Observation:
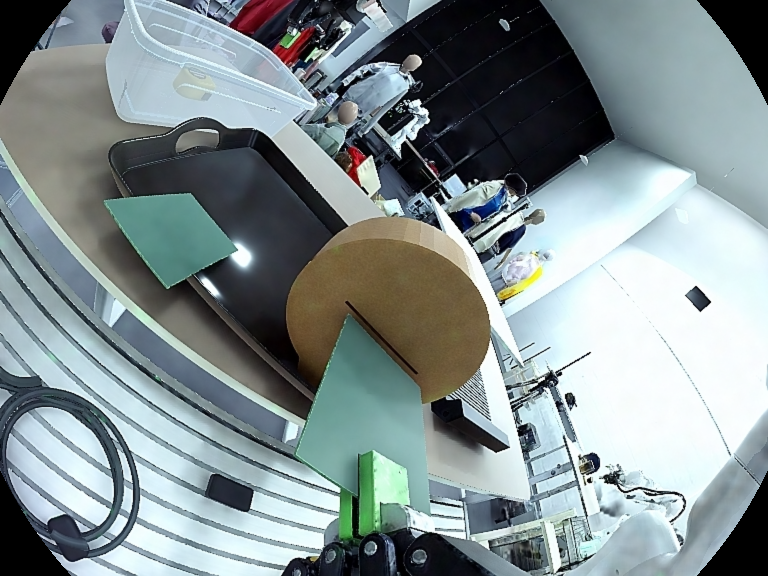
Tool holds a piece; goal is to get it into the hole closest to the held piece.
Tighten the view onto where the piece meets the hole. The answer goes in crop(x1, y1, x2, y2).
crop(240, 306, 510, 576)
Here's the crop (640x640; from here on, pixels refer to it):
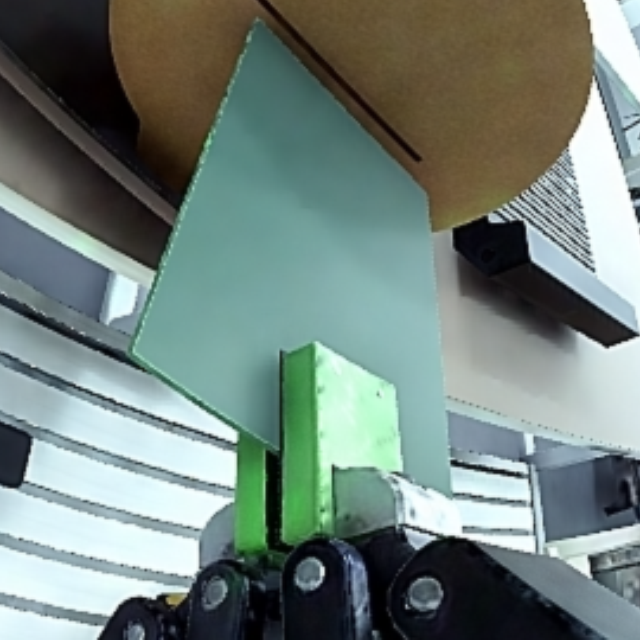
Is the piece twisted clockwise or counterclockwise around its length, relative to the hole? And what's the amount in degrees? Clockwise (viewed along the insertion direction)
1 deg counterclockwise
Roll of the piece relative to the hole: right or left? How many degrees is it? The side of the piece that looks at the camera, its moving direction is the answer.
1 deg left
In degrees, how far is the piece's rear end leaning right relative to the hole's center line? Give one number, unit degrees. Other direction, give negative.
4
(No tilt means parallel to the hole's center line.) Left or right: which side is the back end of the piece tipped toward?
Right
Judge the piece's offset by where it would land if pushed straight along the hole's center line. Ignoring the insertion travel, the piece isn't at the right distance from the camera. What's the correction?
Bring it closer to the camera.
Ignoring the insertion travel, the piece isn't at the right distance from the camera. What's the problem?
It's too far from the camera.
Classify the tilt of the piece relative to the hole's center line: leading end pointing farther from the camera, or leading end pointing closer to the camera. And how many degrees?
11 deg farther
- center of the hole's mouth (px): [341, 82]
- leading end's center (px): [345, 113]
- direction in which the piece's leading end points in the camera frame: [0.04, -0.32, 0.95]
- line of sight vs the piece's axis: 31 deg
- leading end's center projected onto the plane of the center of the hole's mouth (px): [349, 96]
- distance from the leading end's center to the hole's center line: 6.1 mm
